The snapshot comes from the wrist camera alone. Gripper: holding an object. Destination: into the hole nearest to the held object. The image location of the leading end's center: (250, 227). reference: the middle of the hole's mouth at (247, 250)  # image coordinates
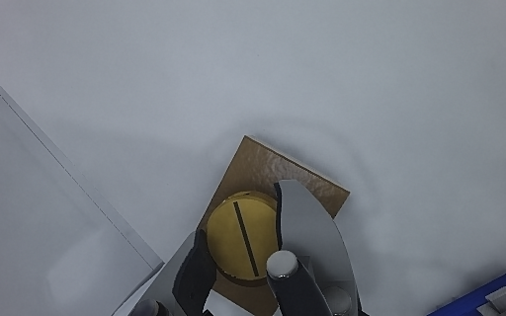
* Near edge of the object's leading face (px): (263, 192)
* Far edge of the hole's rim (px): (235, 283)
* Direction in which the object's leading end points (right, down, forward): [0.12, -0.04, 0.99]
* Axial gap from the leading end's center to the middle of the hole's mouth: 8.7 mm
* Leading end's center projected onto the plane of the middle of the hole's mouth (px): (253, 221)
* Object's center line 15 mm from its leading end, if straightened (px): (245, 240)

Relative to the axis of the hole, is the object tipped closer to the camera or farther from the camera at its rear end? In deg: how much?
Closer, 4°

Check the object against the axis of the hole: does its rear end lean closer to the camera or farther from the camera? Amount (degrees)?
Closer, 4°

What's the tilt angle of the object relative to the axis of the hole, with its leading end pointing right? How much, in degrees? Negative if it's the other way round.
0

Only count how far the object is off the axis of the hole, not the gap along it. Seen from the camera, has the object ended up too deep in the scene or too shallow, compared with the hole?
Too shallow

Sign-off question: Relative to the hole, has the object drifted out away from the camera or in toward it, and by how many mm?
In toward the camera, 17.7 mm
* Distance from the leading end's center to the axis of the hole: 17.9 mm
